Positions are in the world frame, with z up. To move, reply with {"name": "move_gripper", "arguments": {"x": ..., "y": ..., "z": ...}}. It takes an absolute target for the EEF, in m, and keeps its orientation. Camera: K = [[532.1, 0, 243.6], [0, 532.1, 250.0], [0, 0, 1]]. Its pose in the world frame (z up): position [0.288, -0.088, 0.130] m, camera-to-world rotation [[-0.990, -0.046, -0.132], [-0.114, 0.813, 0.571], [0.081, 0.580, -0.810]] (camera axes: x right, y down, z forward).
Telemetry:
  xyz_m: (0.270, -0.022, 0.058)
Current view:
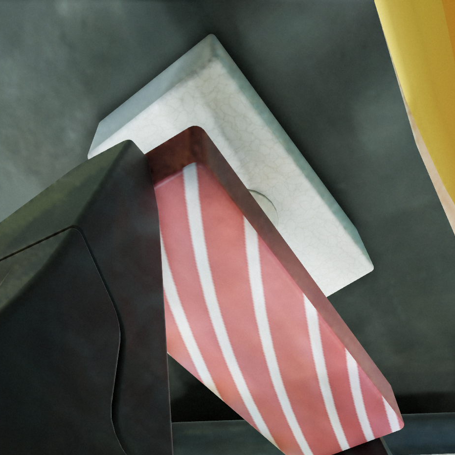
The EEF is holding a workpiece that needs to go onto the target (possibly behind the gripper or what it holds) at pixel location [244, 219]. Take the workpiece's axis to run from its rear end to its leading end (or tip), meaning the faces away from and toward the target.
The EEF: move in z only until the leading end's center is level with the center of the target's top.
{"name": "move_gripper", "arguments": {"x": 0.270, "y": -0.022, "z": 0.020}}
